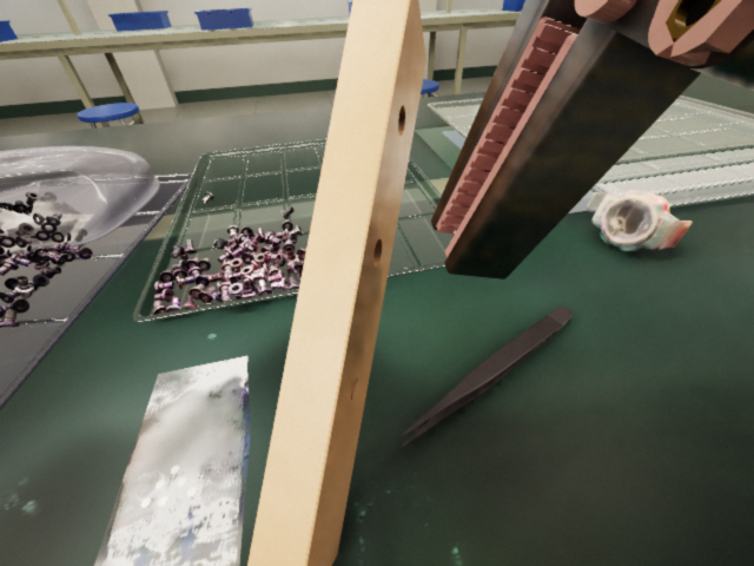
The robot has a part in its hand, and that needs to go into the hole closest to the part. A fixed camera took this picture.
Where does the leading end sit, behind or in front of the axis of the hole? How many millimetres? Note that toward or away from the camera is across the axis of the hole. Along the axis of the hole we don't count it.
5 mm behind
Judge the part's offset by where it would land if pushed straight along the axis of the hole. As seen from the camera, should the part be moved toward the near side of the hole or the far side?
near
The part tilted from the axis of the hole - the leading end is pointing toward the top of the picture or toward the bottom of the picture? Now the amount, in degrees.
0 deg
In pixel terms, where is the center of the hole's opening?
(377,252)
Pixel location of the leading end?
(452,237)
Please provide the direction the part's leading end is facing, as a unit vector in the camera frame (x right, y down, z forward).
[-0.96, -0.17, 0.21]
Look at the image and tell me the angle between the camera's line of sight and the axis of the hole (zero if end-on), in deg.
75
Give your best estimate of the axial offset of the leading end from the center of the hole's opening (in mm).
22
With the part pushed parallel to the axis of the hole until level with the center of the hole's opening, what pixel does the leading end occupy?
(385,228)
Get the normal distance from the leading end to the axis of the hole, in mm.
10
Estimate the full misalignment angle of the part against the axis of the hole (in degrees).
2
